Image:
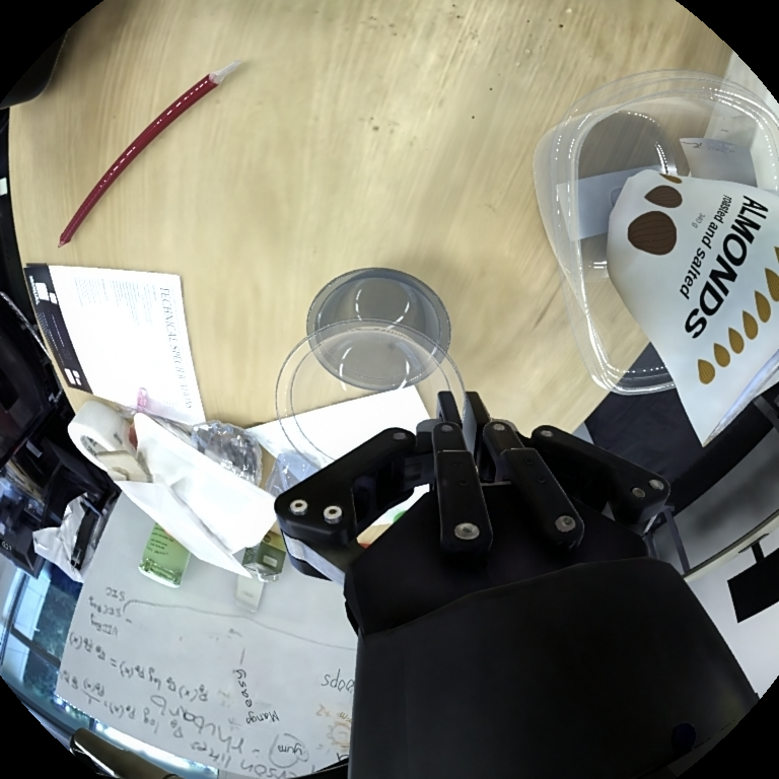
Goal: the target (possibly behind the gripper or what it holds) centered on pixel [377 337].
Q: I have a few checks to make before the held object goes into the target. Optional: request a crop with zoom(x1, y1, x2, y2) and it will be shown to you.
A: zoom(260, 240, 510, 490)
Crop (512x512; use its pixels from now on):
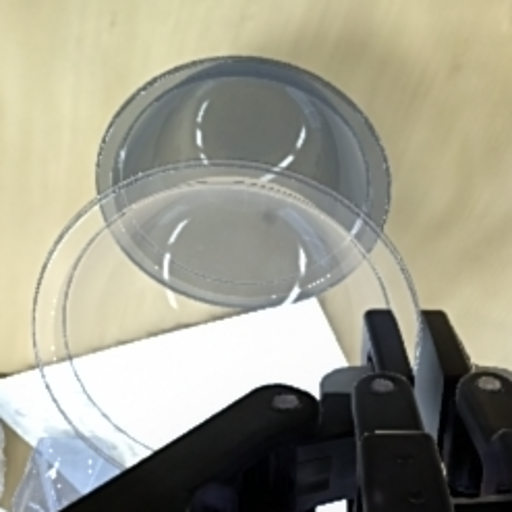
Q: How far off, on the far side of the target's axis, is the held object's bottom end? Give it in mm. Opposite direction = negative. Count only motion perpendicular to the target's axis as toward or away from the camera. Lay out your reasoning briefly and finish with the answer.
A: Leading end at (236, 265), target at (240, 199)
Gap along the axis ≈ 19.4 mm
Pushed straight in, it lands at (241, 229)
Its miss has a component of 29.2 px further from the camera
Scale that way ≈ 2.5 px/mm
Offset = 29.2 / 2.5 = 11.7 mm
Final answer: 11.7
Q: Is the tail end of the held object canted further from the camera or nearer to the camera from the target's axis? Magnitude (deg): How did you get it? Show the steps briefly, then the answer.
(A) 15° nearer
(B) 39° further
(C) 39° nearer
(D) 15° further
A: Leading end at (236, 265)
50 mm back along its center line: (223, 350)
If it were straight, that would be at (220, 388)
The difference has a component of 33.5 px nearer to the camera
At about 2.65 px/mm, that's 33.5 / 2.65 = 12.6 mm
Its tail end leans asin(12.6 / 50) = 15° that way, so its leading end points further from the camera
Final answer: A
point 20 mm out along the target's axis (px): (235, 236)
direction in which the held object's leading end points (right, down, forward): [0.03, -0.47, 0.88]
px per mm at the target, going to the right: 3.1
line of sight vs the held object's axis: 25°
